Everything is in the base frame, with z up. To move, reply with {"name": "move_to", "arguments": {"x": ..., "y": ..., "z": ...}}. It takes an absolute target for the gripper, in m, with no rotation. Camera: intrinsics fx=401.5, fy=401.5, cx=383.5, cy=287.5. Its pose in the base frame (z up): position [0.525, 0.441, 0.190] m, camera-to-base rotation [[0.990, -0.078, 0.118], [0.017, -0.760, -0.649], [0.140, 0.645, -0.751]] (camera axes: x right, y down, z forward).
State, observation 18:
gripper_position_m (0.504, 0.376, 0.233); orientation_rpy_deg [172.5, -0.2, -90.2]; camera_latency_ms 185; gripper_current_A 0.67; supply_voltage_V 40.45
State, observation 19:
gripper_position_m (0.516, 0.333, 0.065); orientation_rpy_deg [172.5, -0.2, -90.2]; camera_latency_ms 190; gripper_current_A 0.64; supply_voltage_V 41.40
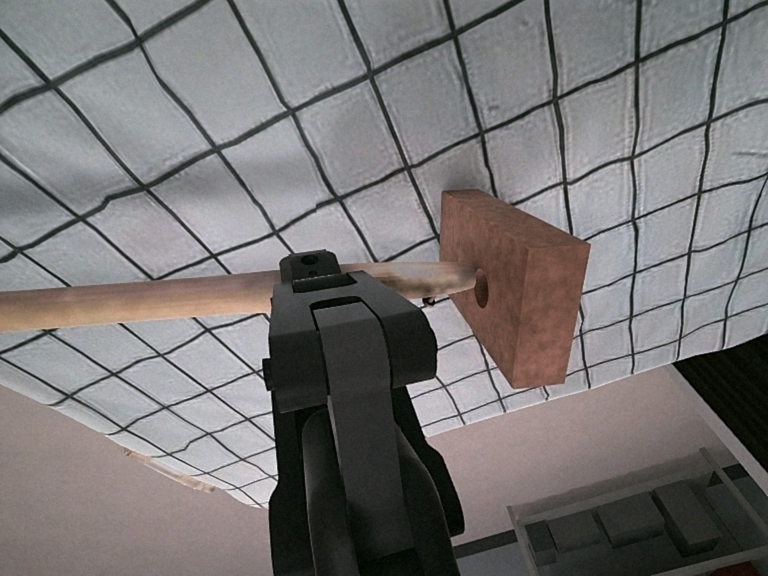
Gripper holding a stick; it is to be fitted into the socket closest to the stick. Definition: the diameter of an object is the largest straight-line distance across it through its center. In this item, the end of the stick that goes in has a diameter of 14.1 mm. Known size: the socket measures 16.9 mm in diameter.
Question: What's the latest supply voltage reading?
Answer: 41.40 V
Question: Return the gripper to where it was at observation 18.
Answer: {"name": "move_to", "arguments": {"x": 0.504, "y": 0.376, "z": 0.233}}
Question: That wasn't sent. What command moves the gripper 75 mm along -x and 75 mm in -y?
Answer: {"name": "move_to", "arguments": {"x": 0.441, "y": 0.258, "z": 0.065}}
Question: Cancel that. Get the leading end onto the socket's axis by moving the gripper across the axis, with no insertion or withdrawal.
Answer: {"name": "move_to", "arguments": {"x": 0.516, "y": 0.332, "z": 0.072}}
